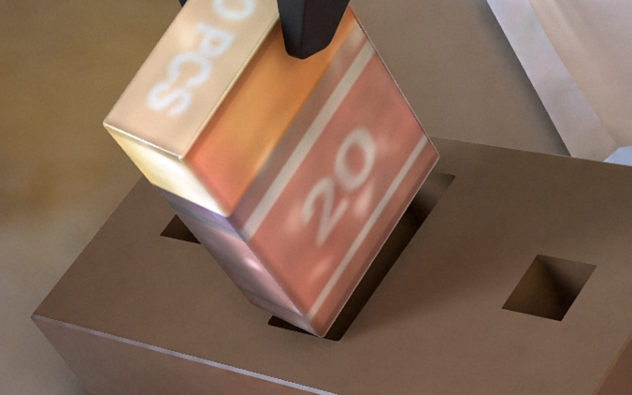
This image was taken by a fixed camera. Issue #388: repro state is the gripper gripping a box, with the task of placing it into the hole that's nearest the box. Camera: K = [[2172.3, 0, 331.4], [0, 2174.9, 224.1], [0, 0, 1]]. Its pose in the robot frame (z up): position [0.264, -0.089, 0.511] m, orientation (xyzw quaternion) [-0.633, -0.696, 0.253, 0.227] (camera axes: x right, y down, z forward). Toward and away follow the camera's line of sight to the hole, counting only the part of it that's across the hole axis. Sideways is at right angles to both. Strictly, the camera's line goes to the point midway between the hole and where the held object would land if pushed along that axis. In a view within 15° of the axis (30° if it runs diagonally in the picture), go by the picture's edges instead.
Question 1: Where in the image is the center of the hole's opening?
(362, 249)
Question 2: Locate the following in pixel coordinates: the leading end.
(345, 229)
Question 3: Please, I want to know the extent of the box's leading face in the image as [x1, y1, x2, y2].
[249, 125, 441, 339]
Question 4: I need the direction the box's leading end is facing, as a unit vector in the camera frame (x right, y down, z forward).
[0.34, 0.48, 0.81]
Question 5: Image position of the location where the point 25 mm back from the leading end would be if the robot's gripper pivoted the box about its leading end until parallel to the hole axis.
(301, 158)
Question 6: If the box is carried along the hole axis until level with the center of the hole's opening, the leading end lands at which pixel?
(364, 259)
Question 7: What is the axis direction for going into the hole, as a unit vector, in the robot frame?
[0.09, 0.43, -0.90]
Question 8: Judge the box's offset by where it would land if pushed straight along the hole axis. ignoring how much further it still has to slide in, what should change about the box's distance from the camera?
make it farther
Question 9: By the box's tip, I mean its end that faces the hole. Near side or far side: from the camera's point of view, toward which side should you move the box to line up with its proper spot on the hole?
Far side
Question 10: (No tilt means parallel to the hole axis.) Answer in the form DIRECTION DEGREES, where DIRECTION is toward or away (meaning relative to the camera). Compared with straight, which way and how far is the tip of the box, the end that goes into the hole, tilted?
away 17
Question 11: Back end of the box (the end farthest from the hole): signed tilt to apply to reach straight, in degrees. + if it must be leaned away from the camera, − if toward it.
17°
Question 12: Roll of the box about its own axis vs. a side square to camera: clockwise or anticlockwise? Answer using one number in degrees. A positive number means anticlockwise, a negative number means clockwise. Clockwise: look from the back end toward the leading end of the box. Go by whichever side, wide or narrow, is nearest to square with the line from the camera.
26
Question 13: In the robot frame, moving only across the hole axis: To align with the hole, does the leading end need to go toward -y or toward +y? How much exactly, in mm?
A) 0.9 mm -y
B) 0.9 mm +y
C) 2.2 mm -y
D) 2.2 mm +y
A
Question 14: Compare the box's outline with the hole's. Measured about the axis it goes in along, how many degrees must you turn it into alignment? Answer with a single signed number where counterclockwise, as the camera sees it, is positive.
+5 degrees
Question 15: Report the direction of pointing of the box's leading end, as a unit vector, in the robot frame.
[-0.18, 0.32, -0.93]
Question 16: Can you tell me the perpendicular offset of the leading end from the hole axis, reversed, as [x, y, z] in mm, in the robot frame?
[-4.0, -0.9, -0.8]
